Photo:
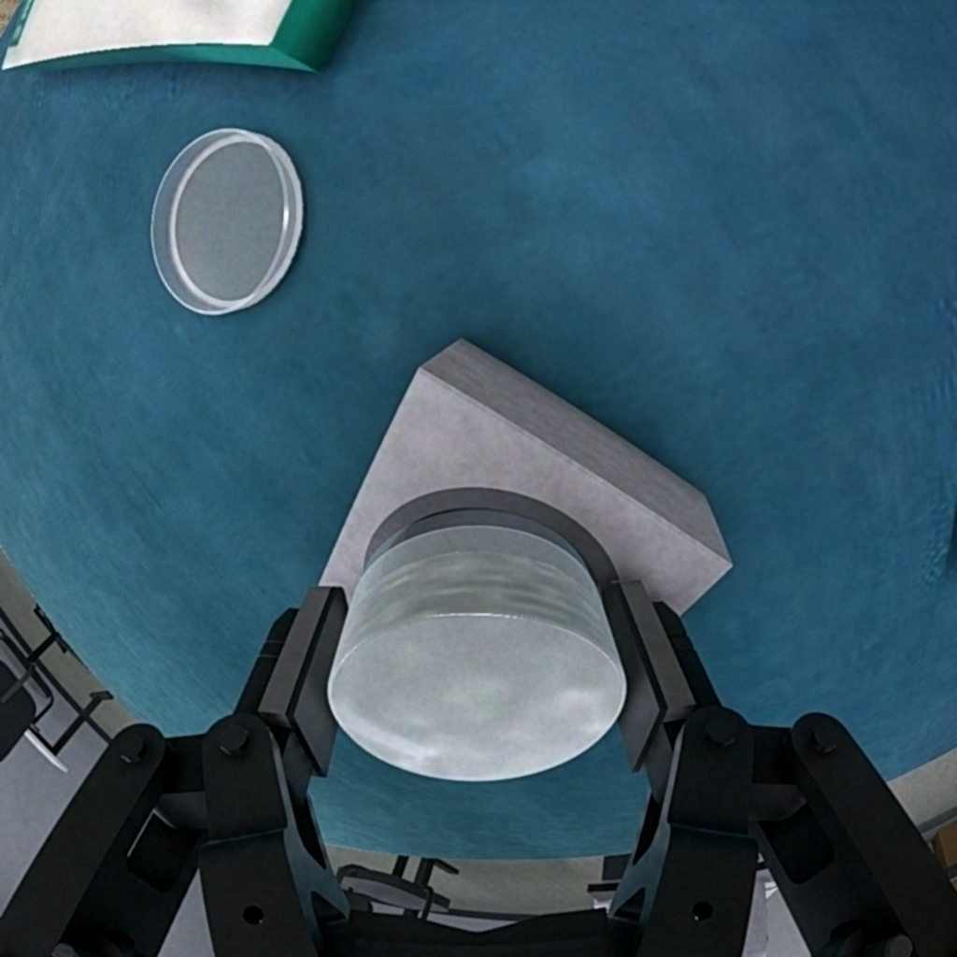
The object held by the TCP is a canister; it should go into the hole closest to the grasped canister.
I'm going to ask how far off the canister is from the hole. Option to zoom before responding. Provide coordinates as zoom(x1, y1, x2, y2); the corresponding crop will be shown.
zoom(280, 350, 740, 810)
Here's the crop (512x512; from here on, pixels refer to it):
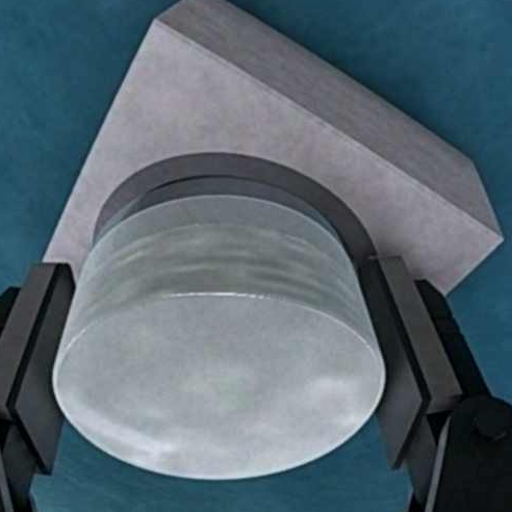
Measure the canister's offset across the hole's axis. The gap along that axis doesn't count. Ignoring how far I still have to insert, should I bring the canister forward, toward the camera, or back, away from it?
I should bring it back.
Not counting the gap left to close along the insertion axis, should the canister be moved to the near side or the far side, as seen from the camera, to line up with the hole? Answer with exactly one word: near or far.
far
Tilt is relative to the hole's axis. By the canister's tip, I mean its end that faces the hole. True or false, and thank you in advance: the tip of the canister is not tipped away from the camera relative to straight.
False
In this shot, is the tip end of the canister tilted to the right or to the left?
It's tilted to the left.
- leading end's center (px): (217, 290)
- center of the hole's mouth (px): (230, 283)
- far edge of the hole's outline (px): (206, 357)
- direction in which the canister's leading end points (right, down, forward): [-0.01, -0.45, 0.89]
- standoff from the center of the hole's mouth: 7.6 mm
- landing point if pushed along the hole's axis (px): (224, 267)
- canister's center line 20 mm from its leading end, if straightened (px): (194, 360)
